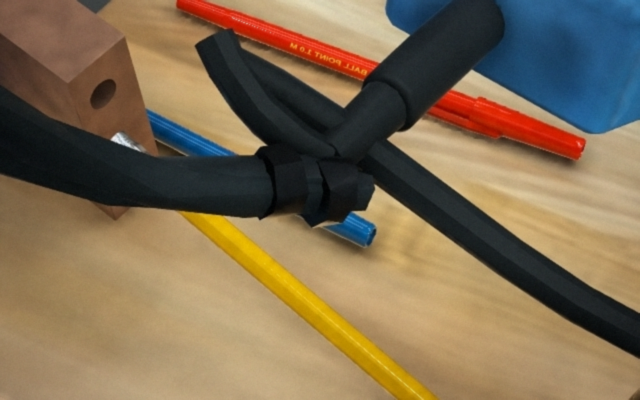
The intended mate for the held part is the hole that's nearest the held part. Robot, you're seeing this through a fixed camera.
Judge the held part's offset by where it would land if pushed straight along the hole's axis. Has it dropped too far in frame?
Yes

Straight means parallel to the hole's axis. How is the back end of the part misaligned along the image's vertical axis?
Tilted down

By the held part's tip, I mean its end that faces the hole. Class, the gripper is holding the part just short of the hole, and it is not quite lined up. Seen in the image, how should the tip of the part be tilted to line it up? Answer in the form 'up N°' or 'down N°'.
down 3°

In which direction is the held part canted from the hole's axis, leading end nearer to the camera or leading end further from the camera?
nearer

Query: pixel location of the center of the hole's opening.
(103, 94)

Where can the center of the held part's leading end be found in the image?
(115, 142)

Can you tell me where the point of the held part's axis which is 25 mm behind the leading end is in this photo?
(181, 198)

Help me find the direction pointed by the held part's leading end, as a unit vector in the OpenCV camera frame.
[-0.75, -0.62, 0.24]

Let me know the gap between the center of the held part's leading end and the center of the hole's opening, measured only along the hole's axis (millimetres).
12

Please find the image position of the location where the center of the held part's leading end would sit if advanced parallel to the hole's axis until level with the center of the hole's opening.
(86, 120)

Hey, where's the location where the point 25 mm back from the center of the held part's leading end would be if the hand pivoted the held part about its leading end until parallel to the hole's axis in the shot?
(178, 190)

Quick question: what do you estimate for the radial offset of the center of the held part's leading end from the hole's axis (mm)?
9
